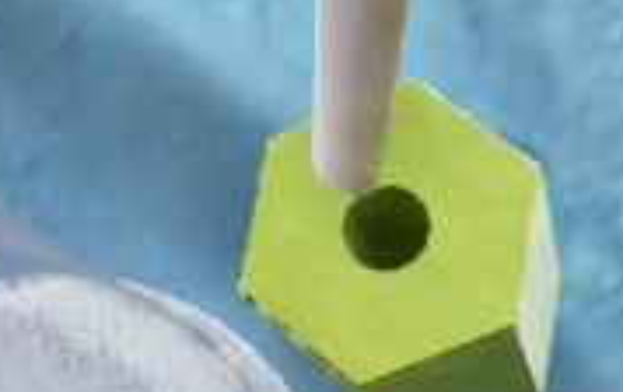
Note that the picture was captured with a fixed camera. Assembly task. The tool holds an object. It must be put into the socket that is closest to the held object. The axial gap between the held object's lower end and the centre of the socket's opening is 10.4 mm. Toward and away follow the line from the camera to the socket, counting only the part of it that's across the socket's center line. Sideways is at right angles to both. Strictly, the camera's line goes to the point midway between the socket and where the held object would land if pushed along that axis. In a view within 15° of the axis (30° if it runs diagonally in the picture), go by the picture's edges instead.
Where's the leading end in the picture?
[349, 162]
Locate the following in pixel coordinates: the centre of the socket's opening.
[385, 228]
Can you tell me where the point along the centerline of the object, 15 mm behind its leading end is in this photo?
[354, 105]
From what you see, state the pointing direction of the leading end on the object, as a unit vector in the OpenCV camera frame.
[0.02, 0.21, 0.98]
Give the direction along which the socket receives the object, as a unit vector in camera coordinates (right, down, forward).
[0.23, 0.21, 0.95]
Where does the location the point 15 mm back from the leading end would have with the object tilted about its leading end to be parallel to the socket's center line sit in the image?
[316, 106]
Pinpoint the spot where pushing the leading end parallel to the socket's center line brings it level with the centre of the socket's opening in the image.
[367, 195]
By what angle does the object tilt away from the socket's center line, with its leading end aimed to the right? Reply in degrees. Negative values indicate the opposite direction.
-11
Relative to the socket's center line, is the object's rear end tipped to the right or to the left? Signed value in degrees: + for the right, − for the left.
11
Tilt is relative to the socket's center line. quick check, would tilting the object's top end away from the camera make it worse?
no
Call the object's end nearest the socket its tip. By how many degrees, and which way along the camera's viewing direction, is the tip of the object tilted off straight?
6° away from the camera
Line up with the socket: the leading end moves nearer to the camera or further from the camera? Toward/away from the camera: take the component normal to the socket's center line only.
Nearer
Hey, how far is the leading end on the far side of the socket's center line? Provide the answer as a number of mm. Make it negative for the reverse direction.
4
